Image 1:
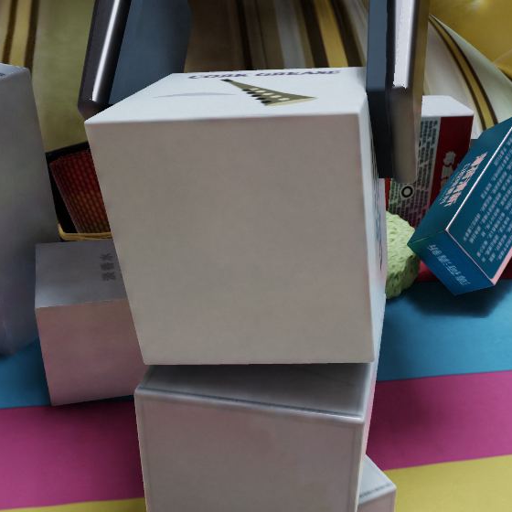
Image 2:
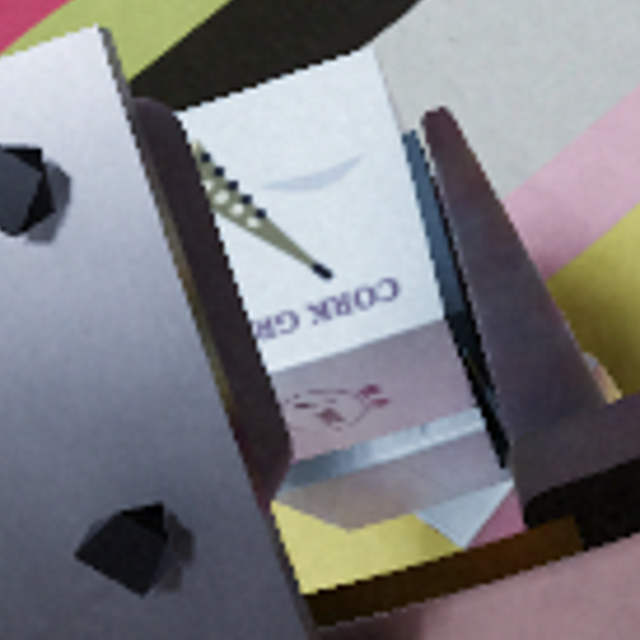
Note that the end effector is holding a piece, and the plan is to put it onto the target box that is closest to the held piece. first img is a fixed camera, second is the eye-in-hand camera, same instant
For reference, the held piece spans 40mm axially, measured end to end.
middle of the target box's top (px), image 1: (275, 334)
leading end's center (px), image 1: (279, 310)
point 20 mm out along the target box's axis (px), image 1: (276, 239)
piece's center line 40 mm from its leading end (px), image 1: (248, 89)
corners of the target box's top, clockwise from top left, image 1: (205, 269), (387, 290), (368, 421), (129, 392)
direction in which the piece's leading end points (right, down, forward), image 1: [0.05, 0.86, 0.51]
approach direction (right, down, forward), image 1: [-0.09, 0.83, 0.55]
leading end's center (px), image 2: (338, 323)
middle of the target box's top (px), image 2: (353, 330)
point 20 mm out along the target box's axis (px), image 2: (299, 285)
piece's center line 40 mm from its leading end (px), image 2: (258, 216)
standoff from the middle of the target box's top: 0.0052 m
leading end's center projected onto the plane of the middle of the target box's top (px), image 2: (351, 334)
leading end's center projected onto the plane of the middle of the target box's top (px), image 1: (278, 333)

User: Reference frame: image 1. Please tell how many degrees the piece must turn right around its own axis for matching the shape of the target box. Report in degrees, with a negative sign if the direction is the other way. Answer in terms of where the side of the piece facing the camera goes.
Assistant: -1

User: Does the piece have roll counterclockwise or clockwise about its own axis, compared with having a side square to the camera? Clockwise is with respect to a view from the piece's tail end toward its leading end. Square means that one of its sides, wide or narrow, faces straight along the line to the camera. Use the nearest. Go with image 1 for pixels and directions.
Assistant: clockwise

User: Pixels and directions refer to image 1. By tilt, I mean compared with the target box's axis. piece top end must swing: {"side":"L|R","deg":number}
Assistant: {"side":"R","deg":8}

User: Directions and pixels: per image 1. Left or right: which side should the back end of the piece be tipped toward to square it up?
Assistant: Right

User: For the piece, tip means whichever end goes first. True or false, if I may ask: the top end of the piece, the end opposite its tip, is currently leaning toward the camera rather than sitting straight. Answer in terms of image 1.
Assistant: False

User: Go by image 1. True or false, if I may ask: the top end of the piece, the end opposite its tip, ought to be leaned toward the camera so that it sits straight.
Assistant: True
